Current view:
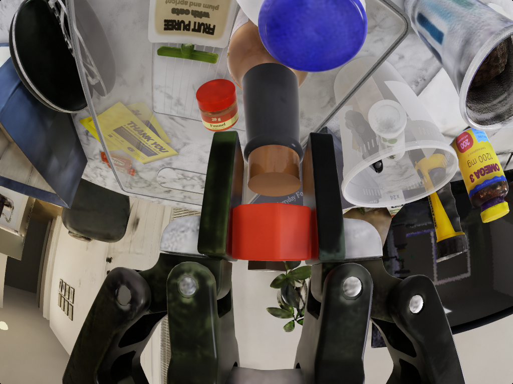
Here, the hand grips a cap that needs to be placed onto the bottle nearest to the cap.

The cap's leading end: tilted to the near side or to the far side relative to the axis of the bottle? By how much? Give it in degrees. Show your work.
If it were straight, the cap would be seen about 70° from end-on
It's seen about 80° from end-on
Its back end leans 80 - 70 = 10° to the far side, so its leading end points to the near side
Final answer: Near side, 10°
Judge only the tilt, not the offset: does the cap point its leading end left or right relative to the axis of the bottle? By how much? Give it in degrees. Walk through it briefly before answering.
Leading end at (271, 211)
10 mm back along its center line: (271, 245)
If it were straight, that would be at (271, 244)
The difference has a component of 0.2 px left
At about 3.53 px/mm, that's 0.2 / 3.53 = 0.1 mm
Its back end leans asin(0.1 / 10) = 1° that way, so its leading end points right
Final answer: Right, 1°
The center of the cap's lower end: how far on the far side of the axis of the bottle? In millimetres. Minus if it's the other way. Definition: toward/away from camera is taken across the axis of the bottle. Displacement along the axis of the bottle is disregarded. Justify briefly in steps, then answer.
Leading end at (271, 211), bottle at (274, 185)
Gap along the axis ≈ 15.2 mm
Pushed straight on, it lands at (271, 167)
Its miss has a component of 18.2 px to the near side
Scale that way ≈ 1.38 px/mm
Offset = 18.2 / 1.38 = 13.2 mm
Final answer: -13.2
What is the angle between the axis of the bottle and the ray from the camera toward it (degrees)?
63°
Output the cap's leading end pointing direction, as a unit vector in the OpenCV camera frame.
[0.02, -0.96, 0.27]
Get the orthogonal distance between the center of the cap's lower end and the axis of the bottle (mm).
13.1 mm
